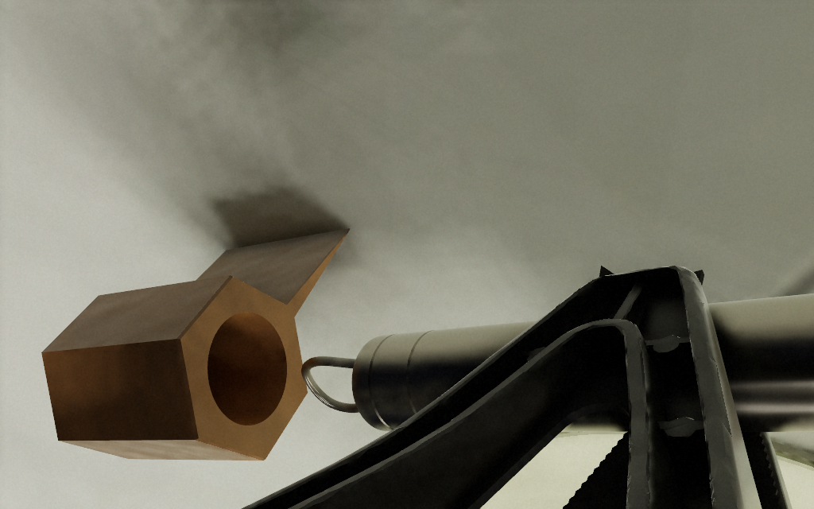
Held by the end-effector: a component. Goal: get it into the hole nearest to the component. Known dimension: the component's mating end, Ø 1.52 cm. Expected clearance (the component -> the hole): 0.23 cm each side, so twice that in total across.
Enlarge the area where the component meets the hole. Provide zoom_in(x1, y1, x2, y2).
zoom_in(170, 139, 540, 509)
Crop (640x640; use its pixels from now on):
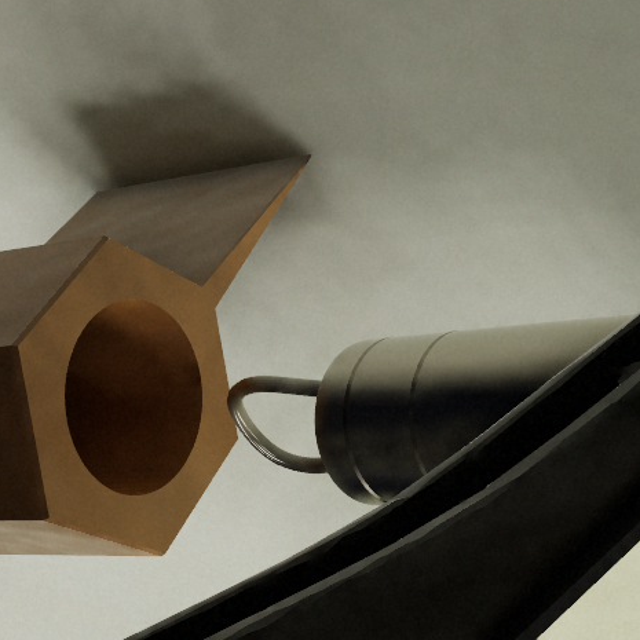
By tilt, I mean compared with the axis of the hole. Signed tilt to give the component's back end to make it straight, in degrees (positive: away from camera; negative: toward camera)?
+6.8°
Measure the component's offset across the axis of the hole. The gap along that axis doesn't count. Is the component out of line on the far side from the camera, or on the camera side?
On the far side from the camera, 4.5 mm.
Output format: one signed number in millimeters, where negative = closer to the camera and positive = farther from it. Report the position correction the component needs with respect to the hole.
-4.5
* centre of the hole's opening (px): x=137, y=396
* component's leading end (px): x=241, y=427
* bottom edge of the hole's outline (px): x=140, y=495
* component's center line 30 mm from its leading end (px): x=480, y=415
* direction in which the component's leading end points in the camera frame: [-0.76, 0.14, 0.63]
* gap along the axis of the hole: 9.8 mm
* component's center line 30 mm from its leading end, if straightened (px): x=502, y=414
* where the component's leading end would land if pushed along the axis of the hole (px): x=169, y=431
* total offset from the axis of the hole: 5.9 mm
